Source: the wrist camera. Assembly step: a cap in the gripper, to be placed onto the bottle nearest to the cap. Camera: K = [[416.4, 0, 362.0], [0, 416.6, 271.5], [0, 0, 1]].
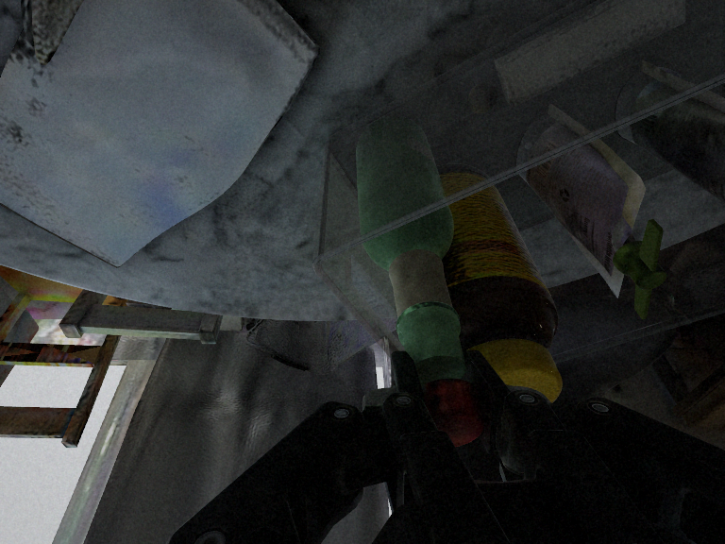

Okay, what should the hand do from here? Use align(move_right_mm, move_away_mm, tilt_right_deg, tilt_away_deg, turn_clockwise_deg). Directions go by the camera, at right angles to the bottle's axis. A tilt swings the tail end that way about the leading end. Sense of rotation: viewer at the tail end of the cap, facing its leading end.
align(-0.2, 0.1, -1, 2, 0)
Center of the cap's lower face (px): (443, 397)
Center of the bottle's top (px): (437, 372)
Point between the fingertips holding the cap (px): (433, 371)
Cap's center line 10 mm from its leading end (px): (448, 423)
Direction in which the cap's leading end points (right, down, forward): [-0.05, -0.65, 0.76]
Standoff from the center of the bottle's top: 10.4 mm
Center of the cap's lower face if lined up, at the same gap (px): (442, 397)
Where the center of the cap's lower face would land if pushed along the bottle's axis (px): (438, 372)
